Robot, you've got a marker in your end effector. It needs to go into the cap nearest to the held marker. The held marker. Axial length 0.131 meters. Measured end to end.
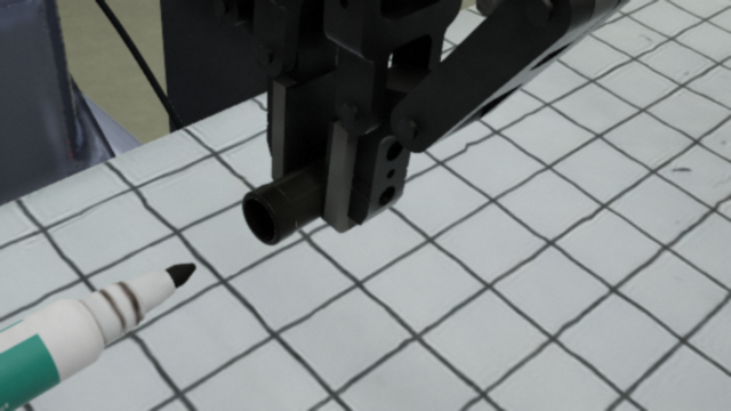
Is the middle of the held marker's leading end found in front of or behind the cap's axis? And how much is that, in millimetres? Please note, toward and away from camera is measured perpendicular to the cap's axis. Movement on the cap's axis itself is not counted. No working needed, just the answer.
In front, 6.9 mm
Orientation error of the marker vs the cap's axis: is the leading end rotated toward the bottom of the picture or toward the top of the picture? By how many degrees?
0°
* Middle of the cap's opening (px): (259, 220)
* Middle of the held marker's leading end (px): (194, 265)
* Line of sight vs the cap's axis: 62°
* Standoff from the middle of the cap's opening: 25.5 mm
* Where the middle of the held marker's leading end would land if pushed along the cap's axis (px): (274, 221)
